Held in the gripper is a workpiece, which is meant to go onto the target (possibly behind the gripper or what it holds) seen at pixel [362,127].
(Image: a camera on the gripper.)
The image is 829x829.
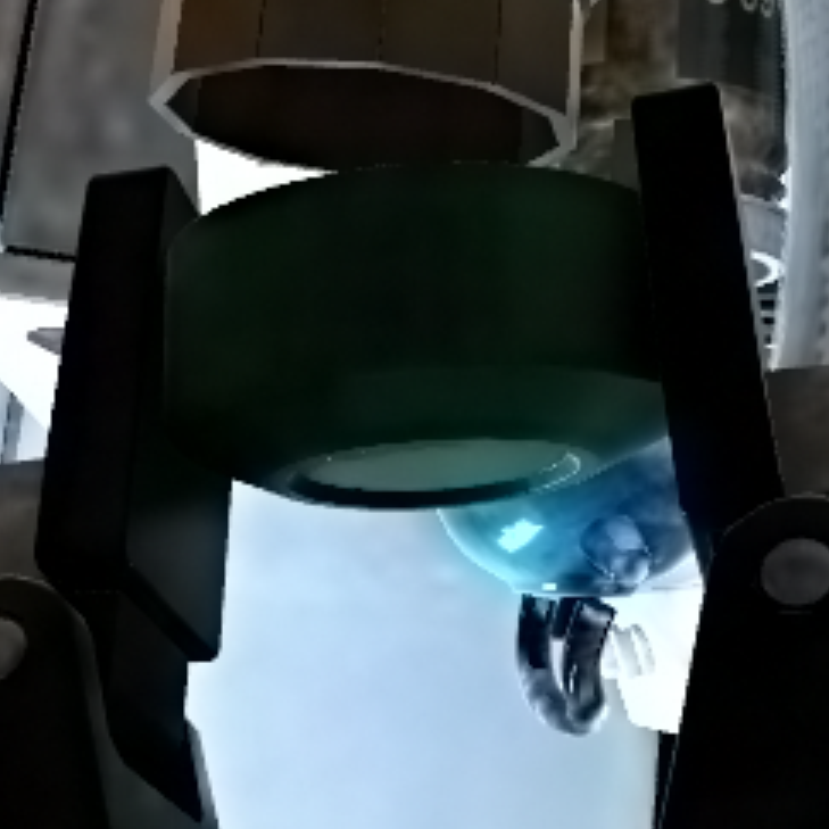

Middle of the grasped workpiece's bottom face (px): (419, 257)
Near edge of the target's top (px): (363, 61)
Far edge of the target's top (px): (361, 178)
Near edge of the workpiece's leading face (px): (428, 160)
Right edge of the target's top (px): (575, 144)
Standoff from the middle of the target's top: 10.2 mm
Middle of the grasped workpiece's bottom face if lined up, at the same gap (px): (350, 247)
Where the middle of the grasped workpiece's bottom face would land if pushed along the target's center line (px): (430, 137)

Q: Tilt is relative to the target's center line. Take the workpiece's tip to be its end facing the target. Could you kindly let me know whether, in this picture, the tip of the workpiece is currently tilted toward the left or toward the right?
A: The tip is tilted toward the left.

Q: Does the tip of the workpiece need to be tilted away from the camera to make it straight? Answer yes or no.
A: no

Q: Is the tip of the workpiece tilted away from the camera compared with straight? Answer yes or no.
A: yes

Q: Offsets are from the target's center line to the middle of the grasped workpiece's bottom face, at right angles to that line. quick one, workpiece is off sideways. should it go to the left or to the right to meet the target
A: to the left

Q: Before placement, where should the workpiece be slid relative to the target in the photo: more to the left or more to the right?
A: It should be slid more to the left.
